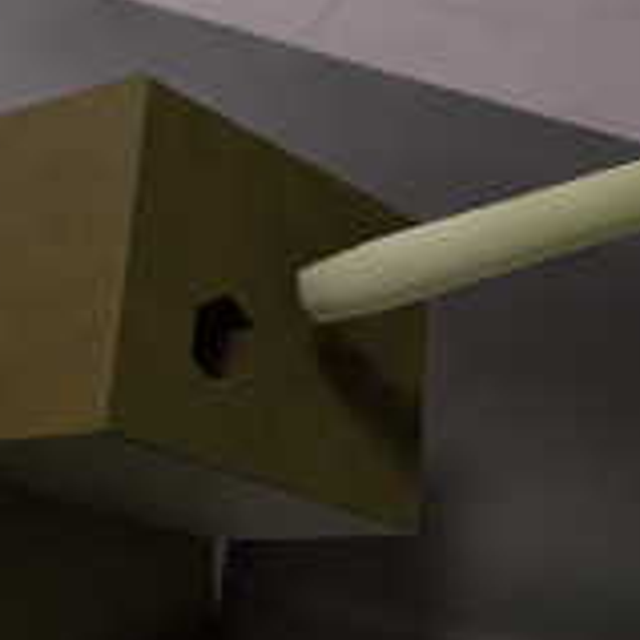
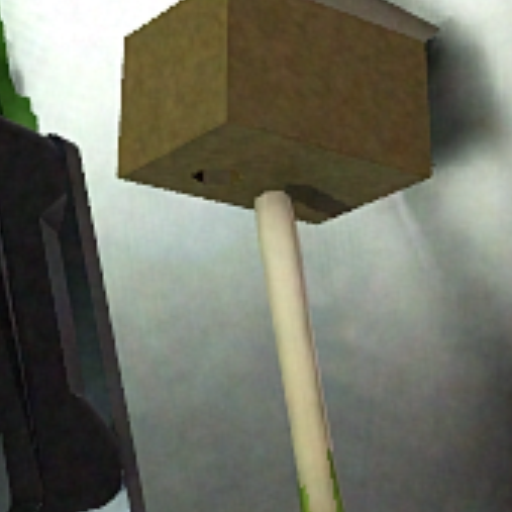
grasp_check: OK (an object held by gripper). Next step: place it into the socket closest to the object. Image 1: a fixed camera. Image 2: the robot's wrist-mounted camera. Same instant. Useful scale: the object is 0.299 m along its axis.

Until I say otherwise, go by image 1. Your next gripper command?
Tilt the object's back end 7° down in the image and 7° toward the camera, pivoting on its leading end. Move the object 0.0029 m down in the image and 0.0087 m toward the camera. Then guide it straight in.
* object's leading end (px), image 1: (304, 297)
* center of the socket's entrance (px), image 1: (224, 341)
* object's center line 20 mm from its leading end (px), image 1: (496, 238)
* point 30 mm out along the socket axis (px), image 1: (516, 302)
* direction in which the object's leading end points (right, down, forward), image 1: [-0.79, 0.33, 0.52]
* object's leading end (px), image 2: (270, 191)
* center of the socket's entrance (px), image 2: (218, 176)
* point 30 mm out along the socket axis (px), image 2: (214, 347)
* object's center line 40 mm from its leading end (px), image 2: (308, 416)
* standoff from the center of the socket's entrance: 0.0030 m
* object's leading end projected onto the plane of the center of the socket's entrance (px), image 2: (270, 175)
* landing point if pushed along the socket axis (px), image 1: (279, 301)
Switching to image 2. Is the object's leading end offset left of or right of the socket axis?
right
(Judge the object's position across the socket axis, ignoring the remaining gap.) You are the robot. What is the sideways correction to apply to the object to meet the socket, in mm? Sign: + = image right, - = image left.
-9.2 mm
